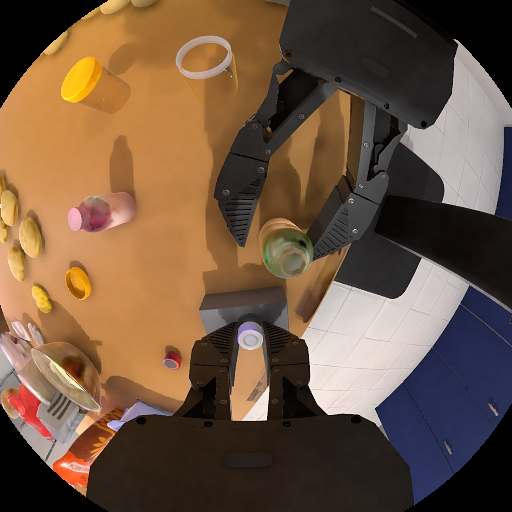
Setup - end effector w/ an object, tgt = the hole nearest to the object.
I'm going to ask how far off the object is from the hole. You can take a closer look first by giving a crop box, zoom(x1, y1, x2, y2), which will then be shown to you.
zoom(200, 280, 300, 380)
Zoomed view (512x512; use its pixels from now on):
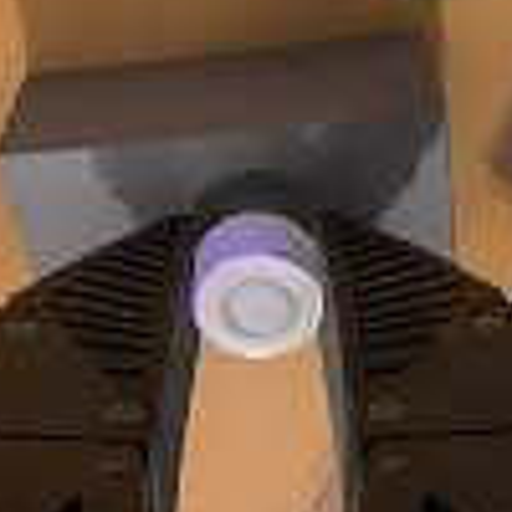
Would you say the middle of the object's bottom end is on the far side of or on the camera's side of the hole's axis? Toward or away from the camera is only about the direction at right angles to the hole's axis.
Far side
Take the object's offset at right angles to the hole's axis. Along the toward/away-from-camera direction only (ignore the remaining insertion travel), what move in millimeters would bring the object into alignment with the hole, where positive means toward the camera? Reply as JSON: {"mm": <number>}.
{"mm": 5.9}
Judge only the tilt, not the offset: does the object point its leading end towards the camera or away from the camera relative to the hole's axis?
Away
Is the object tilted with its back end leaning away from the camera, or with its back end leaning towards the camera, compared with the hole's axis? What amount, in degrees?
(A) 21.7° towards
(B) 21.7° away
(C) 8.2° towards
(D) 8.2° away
C
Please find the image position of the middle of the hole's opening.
(254, 222)
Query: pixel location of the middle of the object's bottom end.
(256, 263)
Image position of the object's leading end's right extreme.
(318, 262)
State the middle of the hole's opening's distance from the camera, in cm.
19.8 cm
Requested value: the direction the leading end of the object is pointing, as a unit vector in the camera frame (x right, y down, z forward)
[-0.04, -0.18, 0.98]
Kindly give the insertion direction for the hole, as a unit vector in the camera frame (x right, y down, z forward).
[-0.02, -0.32, 0.95]
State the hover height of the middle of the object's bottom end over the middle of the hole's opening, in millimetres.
5.0 mm
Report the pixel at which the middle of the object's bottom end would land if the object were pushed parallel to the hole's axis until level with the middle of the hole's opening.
(256, 246)
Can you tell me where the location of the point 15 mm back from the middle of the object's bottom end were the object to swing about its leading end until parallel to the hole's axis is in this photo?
(256, 316)
